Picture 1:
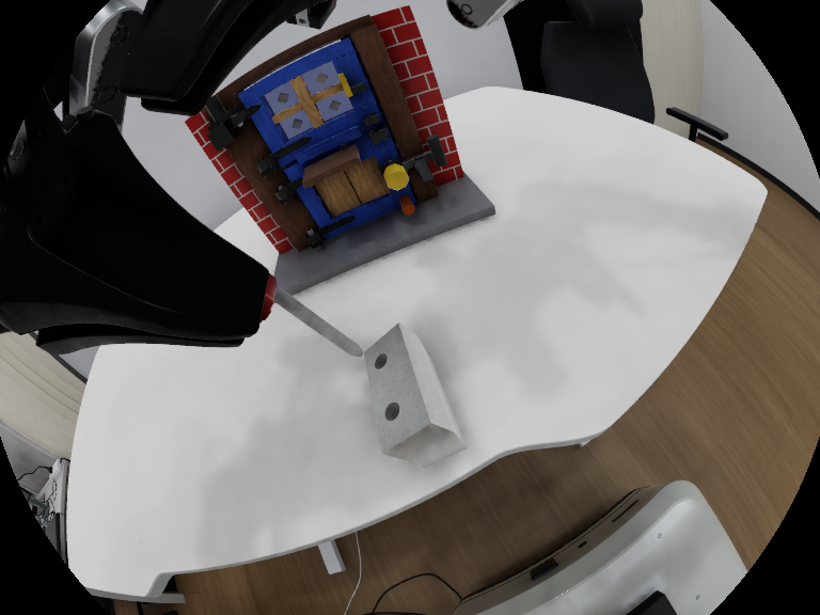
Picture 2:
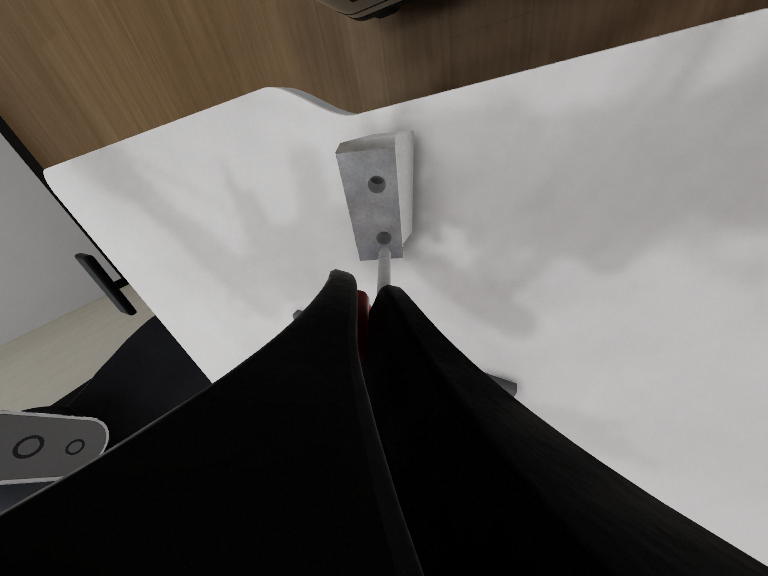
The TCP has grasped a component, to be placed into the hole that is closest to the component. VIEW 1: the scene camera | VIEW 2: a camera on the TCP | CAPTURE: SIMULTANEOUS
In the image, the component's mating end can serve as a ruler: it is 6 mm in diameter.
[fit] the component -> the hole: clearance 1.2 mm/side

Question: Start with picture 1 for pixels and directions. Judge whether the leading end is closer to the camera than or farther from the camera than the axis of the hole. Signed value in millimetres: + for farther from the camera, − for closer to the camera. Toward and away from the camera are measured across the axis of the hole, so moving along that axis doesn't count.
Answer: -1.0

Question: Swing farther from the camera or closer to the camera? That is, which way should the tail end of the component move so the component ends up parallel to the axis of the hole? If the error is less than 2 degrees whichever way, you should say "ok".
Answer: Closer

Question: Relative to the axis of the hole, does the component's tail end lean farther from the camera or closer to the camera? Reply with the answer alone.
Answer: Farther

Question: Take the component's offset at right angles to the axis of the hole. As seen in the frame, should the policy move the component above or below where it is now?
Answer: Above

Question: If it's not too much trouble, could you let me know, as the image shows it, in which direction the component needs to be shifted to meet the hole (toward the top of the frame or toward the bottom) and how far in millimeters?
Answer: Toward the top of the frame, 1.8 mm

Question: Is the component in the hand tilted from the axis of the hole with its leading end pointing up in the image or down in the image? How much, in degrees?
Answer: 3 degrees down
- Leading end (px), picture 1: (361, 354)
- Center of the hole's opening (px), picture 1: (380, 361)
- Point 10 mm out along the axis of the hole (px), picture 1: (365, 352)
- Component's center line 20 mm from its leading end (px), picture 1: (327, 330)
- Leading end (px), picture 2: (384, 248)
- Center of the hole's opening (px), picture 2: (383, 238)
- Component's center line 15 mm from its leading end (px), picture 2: (384, 269)
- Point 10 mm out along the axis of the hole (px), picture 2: (383, 249)
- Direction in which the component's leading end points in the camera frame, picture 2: [0.02, -0.77, 0.64]
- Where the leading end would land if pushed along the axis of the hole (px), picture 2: (385, 235)
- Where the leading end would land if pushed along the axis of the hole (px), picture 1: (380, 365)

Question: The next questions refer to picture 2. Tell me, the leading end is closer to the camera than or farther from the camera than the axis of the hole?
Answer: Closer

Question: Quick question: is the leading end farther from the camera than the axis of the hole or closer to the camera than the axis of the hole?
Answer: Closer
